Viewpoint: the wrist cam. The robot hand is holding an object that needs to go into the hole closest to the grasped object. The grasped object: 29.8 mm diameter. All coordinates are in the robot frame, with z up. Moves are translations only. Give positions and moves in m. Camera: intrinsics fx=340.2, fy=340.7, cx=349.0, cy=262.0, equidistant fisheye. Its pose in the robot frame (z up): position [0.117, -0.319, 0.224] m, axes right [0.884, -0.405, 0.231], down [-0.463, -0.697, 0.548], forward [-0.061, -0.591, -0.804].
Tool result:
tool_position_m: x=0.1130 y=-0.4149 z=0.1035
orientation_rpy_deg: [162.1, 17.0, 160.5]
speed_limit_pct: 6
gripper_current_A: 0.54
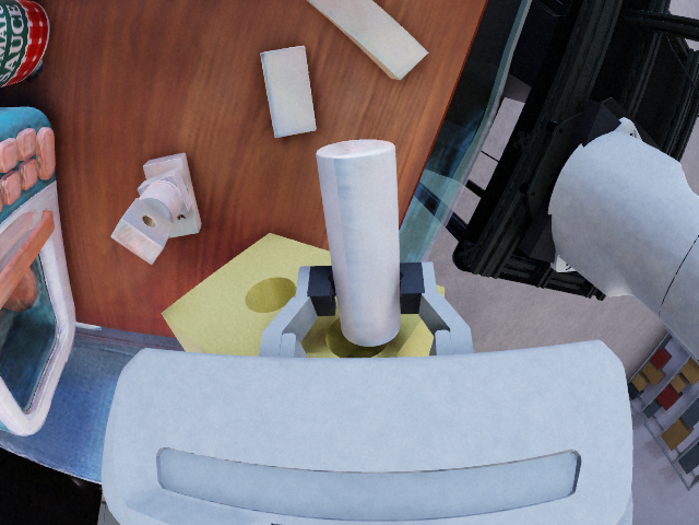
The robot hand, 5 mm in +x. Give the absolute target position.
x=0.1180 y=-0.4149 z=0.1035

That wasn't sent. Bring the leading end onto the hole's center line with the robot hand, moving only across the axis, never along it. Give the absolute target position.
x=0.1065 y=-0.4129 z=0.1013
